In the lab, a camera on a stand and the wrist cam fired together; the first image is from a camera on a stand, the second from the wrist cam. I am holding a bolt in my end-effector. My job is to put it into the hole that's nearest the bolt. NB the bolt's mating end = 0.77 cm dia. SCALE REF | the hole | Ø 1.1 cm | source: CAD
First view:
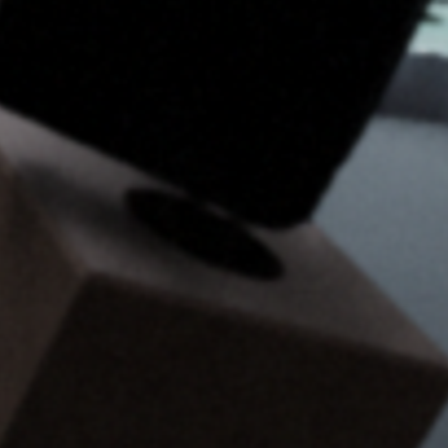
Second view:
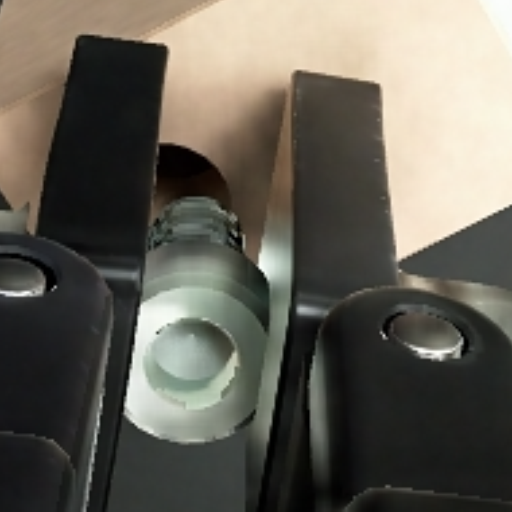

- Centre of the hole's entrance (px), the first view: (204, 233)
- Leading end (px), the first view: (253, 204)
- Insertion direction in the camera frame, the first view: [-0.39, 0.84, 0.38]
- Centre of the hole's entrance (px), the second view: (162, 204)
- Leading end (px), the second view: (195, 242)
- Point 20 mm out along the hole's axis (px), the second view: (145, 339)
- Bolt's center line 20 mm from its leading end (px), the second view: (192, 336)
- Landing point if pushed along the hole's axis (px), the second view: (197, 228)
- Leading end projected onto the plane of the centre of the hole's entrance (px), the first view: (236, 235)
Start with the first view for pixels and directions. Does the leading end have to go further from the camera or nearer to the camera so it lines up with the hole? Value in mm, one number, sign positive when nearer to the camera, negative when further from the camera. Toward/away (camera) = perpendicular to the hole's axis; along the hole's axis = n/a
+2.9
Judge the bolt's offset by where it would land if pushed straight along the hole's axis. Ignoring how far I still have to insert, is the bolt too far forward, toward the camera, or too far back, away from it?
It's too far back.
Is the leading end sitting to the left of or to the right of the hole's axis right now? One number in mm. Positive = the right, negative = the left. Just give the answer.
+1.9
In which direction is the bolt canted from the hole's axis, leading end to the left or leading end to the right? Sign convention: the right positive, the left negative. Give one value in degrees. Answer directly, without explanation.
+11
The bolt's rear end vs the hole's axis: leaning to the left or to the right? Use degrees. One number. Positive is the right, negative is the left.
-11
